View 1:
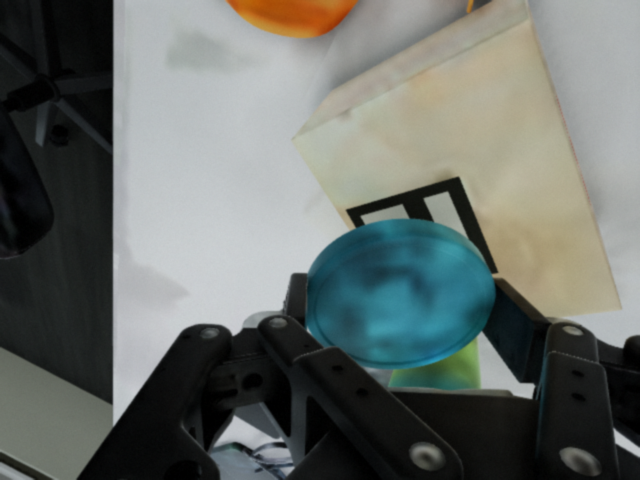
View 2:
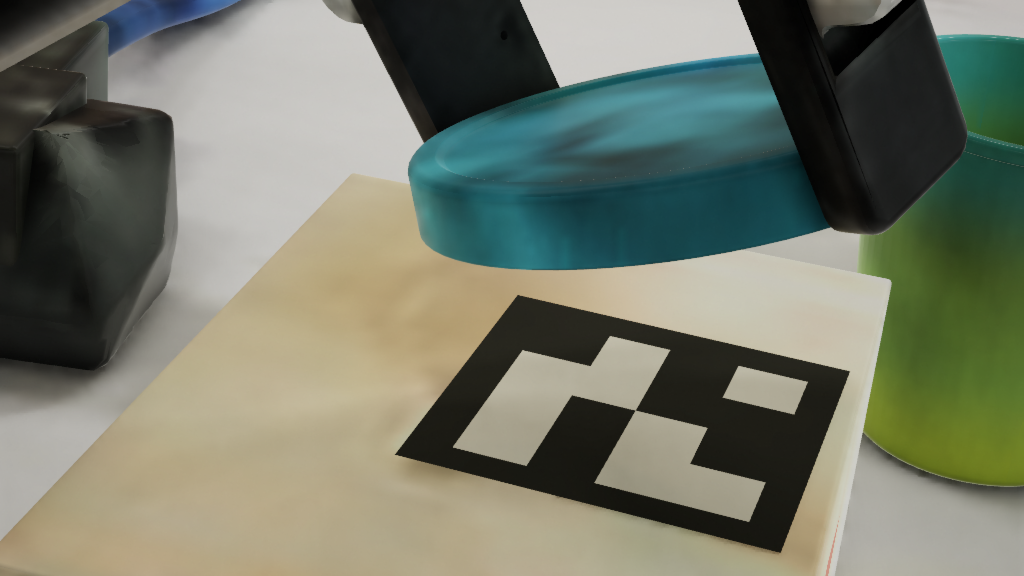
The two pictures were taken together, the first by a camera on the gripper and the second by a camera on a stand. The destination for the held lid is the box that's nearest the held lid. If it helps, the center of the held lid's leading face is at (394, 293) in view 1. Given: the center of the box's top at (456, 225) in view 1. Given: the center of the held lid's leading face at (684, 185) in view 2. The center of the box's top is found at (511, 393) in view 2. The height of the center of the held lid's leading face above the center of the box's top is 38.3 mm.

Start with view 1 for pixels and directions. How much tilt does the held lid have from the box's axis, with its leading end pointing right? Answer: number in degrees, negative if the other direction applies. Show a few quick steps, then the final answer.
Leading end at (394, 293)
10 mm back along its center line: (398, 312)
If it were straight, that would be at (389, 312)
The difference has a component of 8.3 px right
At about 2.7 px/mm, that's 8.3 / 2.7 = 3.1 mm
Its rear end leans asin(3.1 / 10) = 18° that way, so its leading end points left
=> -18

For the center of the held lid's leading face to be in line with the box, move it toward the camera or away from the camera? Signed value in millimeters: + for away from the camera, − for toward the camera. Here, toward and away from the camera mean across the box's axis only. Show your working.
View 1: leading end at (394, 293), box at (456, 225)
View 2: leading end at (684, 185), box at (511, 393)
Let g be the gap along the axis, d the offset away from view 1's camera, and s the offset to the right in view 1
s ≈ -18.9 mm
In view 1 it looks 29.4 mm out along the axis: 0.6 g + 0.8 d + 0.07 s = 29.4
In view 2 it looks 30.1 mm out along the axis: 0.87 g + 0.35 d + 0.35 s = 30.1
Solving: g = 38.3 mm, d = 9.7 mm
=> -9.7

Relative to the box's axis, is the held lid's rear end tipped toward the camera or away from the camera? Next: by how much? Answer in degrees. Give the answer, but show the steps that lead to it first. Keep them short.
Leading end at (394, 293)
10 mm back along its center line: (398, 312)
If it were straight, that would be at (389, 312)
The difference has a component of 1.3 px toward the camera
At about 1.73 px/mm, that's 1.3 / 1.73 = 0.8 mm
Its rear end leans asin(0.8 / 10) = 5° that way, so its leading end points away from the camera
=> toward, 5°

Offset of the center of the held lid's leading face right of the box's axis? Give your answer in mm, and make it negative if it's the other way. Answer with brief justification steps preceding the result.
Leading end at (394, 293), box at (456, 225)
Gap along the axis ≈ 38.3 mm
Pushed straight on, it lands at (410, 234)
Its miss has a component of 43.4 px left
Scale that way ≈ 2.29 px/mm
Offset = 43.4 / 2.29 = 19.0 mm
=> -19.0
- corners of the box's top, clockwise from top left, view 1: (288, 139), (529, 16), (624, 311), (417, 336)
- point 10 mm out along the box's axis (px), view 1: (454, 240)
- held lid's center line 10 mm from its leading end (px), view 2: (672, 112)
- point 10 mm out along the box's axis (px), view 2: (517, 333)
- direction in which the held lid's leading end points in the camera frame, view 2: [0.18, 0.94, 0.28]
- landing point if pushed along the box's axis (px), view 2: (650, 431)
